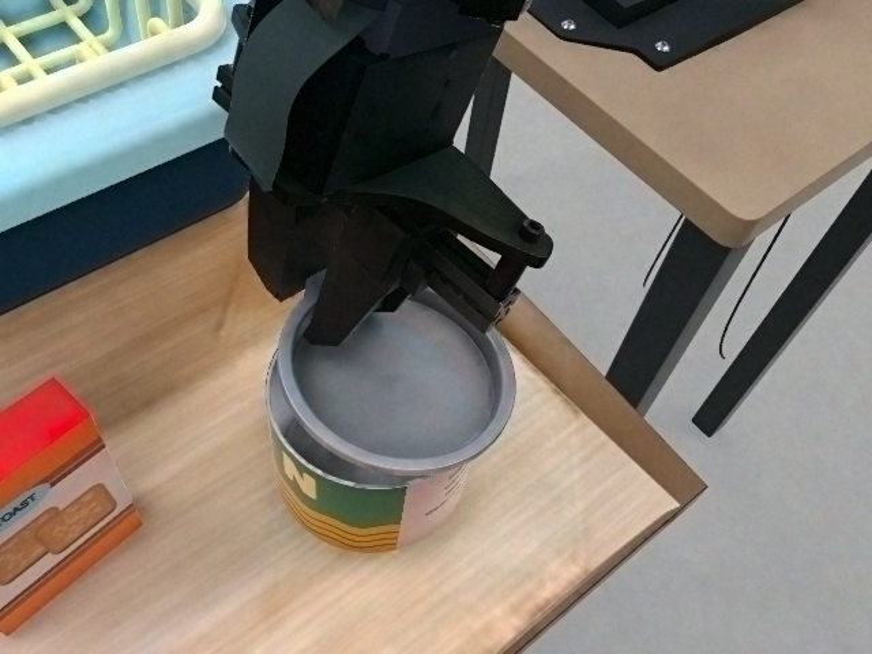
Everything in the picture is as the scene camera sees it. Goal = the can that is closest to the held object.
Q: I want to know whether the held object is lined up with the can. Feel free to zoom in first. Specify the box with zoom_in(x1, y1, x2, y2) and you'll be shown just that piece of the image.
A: zoom_in(220, 140, 630, 550)
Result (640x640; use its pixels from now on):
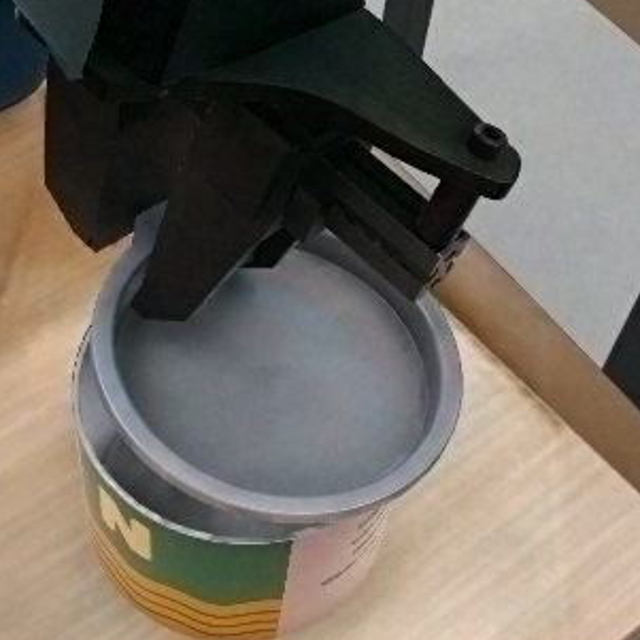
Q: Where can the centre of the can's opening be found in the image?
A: (247, 383)
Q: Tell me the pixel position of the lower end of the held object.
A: (272, 374)
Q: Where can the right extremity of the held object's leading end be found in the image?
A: (426, 402)
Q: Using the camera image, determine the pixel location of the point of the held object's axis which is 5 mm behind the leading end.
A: (278, 358)
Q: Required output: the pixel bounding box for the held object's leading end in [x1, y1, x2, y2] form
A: [110, 248, 425, 518]
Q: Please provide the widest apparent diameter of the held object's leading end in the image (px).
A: 323
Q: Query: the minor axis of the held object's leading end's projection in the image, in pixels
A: 260
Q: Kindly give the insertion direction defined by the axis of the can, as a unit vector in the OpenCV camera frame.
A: [-0.10, 0.57, 0.82]
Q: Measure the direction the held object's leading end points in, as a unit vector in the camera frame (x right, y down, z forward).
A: [-0.26, 0.60, 0.76]
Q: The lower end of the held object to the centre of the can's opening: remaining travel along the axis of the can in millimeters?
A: 8 mm
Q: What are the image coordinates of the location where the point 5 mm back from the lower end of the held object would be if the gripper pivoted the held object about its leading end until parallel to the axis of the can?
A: (273, 359)
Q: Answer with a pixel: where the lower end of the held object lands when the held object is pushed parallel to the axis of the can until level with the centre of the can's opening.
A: (269, 396)
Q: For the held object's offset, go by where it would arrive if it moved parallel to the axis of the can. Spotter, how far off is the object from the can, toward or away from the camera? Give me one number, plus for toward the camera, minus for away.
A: +2 mm
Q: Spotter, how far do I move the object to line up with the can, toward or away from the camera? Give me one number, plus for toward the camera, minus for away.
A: -2 mm
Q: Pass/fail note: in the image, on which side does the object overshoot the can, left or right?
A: Right
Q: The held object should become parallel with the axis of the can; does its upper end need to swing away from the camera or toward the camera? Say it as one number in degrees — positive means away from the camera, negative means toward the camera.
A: -4
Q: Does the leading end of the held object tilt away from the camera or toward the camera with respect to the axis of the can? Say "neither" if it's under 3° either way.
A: toward
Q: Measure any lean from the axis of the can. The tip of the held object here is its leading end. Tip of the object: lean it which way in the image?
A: Right
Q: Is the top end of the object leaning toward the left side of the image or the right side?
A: Right side
